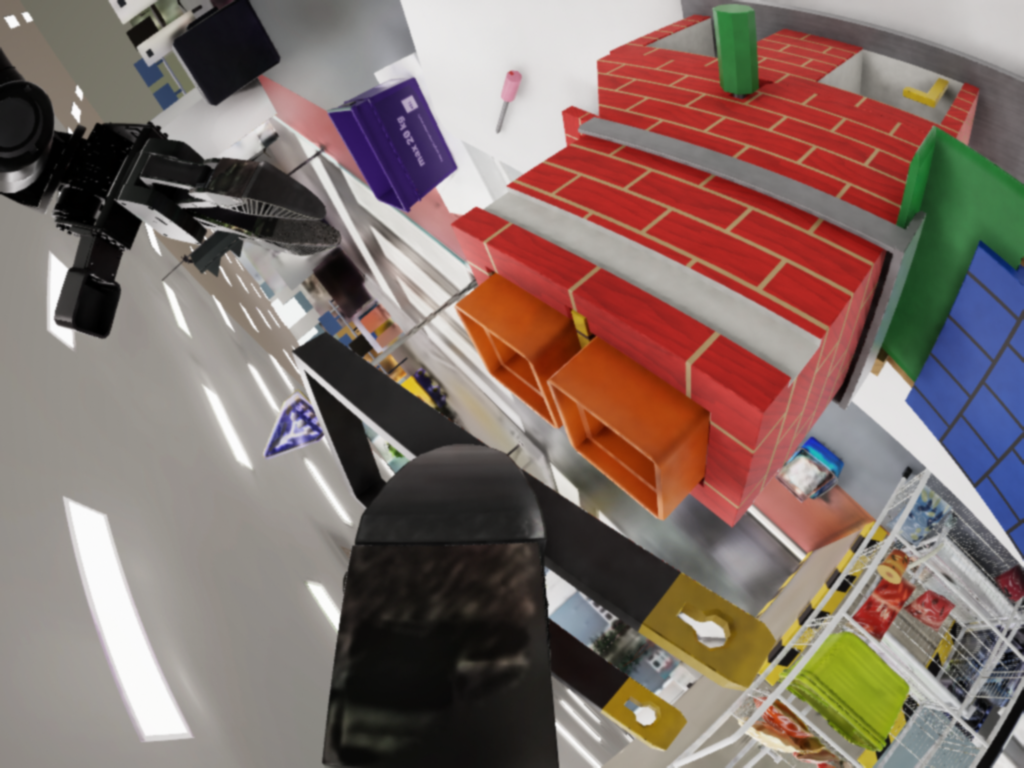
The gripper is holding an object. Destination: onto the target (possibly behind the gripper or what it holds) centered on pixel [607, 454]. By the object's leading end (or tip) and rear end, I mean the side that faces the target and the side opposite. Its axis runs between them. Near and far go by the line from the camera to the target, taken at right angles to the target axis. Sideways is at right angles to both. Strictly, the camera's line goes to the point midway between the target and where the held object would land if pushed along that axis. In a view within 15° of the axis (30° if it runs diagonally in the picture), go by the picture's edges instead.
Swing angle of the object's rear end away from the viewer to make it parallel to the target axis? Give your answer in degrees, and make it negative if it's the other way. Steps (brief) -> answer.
If it were straight, the object would be seen about 90° from end-on
It's seen about 69° from end-on
Its rear end leans 90 - 69 = 21° toward the viewer, so its leading end points away from the viewer
=> 21
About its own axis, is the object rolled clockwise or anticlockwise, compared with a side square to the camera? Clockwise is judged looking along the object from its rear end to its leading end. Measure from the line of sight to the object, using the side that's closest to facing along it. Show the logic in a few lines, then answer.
Across its leading end, its midline runs from [352, 413] to [724, 688]
Square to the camera, that would run from [340, 347] to [669, 704]
So it's rolled about 27° anticlockwise
=> anticlockwise
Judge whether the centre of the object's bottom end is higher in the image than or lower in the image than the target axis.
higher
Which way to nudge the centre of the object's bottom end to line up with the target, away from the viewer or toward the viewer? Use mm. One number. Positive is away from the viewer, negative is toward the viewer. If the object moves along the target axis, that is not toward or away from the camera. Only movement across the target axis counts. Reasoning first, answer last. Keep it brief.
Leading end at [498, 531], target at [607, 454]
Gap along the axis ≈ 37.5 mm
Pushed straight on, it lands at [590, 447]
Its miss has a component of 7.5 px away from the viewer
Scale that way ≈ 0.84 px/mm
Offset = 7.5 / 0.84 = 8.9 mm
=> -8.9
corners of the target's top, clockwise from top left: [542, 373], [660, 465], [663, 526], [571, 447]
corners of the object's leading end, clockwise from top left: [326, 330], [782, 632], [687, 720], [375, 476]
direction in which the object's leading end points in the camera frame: [0.68, -0.50, 0.54]
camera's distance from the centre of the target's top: 14.8 cm
